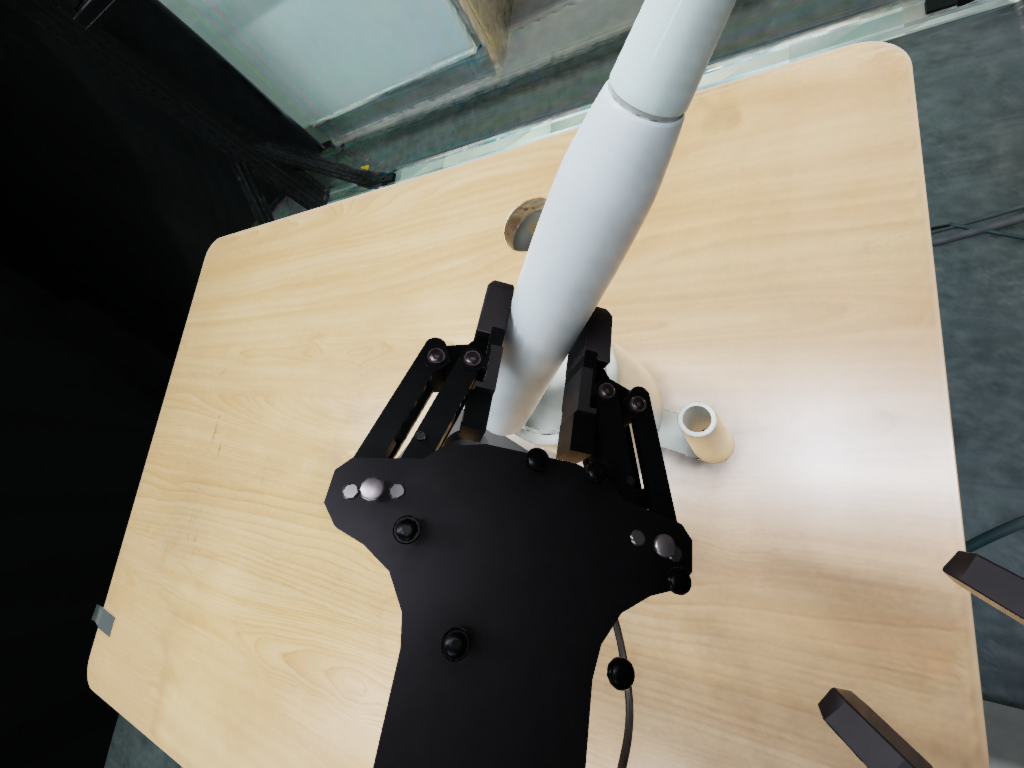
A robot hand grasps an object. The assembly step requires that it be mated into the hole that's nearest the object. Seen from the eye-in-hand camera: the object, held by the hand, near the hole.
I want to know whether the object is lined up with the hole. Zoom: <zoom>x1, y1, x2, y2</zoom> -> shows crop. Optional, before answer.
<zoom>410, 300, 660, 550</zoom>
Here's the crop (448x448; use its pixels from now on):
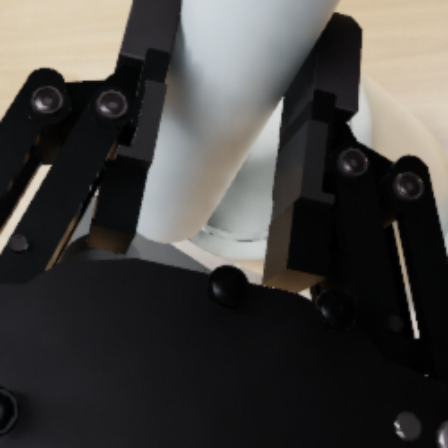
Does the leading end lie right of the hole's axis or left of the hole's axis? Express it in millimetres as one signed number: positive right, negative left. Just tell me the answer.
9.4
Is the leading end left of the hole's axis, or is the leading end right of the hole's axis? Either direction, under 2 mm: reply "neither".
Right
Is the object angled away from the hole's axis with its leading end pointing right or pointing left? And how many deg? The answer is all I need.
0°
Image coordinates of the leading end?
(165, 202)
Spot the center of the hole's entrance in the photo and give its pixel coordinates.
(102, 273)
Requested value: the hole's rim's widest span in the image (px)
89 px
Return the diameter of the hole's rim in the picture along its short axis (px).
85 px
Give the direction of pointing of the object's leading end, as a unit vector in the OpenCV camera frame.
[-0.20, 0.45, 0.87]
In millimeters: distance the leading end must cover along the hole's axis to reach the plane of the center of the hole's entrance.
65.6 mm
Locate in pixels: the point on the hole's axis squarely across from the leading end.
(128, 196)
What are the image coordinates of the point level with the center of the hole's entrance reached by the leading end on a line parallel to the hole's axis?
(130, 277)
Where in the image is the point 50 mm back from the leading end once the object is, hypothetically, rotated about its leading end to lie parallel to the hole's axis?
(208, 107)
